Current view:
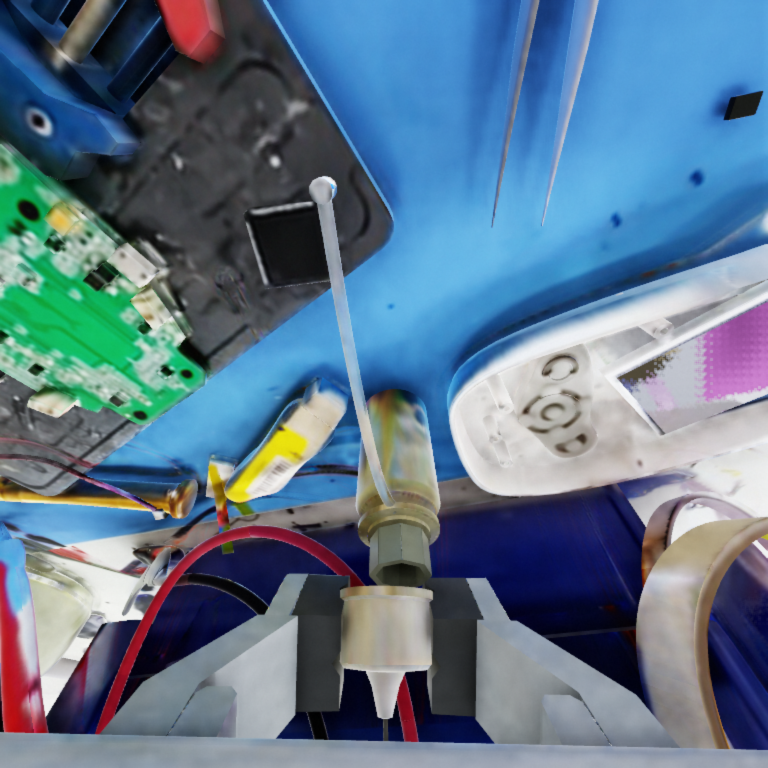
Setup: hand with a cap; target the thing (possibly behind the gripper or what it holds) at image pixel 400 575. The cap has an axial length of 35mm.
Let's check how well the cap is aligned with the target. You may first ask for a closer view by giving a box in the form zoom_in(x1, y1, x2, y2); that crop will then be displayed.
zoom_in(230, 458, 540, 768)
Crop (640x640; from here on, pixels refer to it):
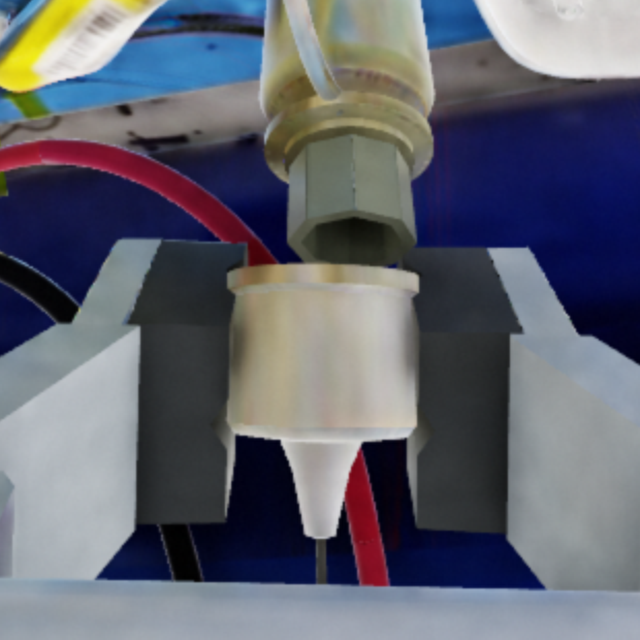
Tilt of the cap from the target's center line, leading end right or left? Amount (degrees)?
1° right
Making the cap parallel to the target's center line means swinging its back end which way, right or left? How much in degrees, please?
1° right
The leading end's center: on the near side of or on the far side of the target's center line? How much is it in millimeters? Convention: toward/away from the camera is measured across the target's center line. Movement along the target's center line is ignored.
1 mm to the far side
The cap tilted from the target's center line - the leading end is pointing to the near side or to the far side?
near side
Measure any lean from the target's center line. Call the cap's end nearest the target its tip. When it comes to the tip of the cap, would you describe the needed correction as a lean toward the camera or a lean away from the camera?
Away
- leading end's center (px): (322, 276)
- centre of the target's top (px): (352, 242)
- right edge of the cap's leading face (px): (418, 278)
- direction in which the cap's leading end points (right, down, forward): [0.02, -0.79, 0.61]
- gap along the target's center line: 3 mm
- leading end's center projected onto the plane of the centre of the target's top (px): (322, 245)
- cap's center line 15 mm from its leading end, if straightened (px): (323, 465)
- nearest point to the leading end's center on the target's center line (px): (353, 273)
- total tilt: 17°
